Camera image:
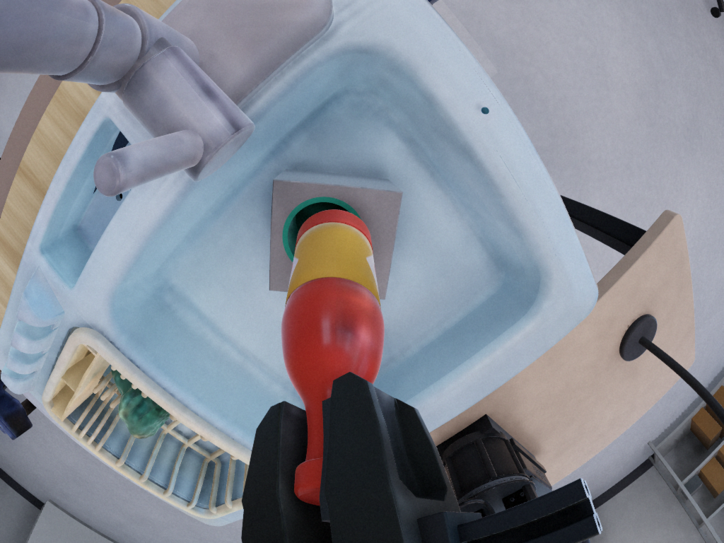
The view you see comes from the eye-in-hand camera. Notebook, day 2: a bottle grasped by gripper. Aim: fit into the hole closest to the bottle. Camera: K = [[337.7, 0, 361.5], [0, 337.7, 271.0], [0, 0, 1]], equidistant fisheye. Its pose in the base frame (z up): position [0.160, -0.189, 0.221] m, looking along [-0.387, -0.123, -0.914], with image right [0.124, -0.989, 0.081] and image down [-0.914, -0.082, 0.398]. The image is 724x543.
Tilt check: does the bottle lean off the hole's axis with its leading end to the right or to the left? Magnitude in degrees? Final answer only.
right, 0.3°
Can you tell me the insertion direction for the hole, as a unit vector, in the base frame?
[0.00, 0.00, -1.00]
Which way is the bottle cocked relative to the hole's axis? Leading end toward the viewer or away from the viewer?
toward
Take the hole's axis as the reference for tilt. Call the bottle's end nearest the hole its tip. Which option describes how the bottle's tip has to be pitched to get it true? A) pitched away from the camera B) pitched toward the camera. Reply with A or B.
A
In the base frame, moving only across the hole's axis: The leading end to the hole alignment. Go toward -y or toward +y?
+y
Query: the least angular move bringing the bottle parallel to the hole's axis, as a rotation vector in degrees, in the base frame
[0, 13, 0]
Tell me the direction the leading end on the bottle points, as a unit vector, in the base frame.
[0.23, 0.01, -0.97]
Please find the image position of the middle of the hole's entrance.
(323, 237)
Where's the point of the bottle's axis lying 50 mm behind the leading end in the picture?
(332, 320)
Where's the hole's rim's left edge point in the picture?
(287, 236)
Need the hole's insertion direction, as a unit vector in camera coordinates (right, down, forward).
[-0.08, -0.40, 0.91]
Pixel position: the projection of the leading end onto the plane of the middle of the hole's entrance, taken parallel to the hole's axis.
(334, 237)
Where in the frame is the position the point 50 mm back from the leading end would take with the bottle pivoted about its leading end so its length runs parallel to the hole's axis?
(334, 291)
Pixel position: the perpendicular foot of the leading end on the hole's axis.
(323, 241)
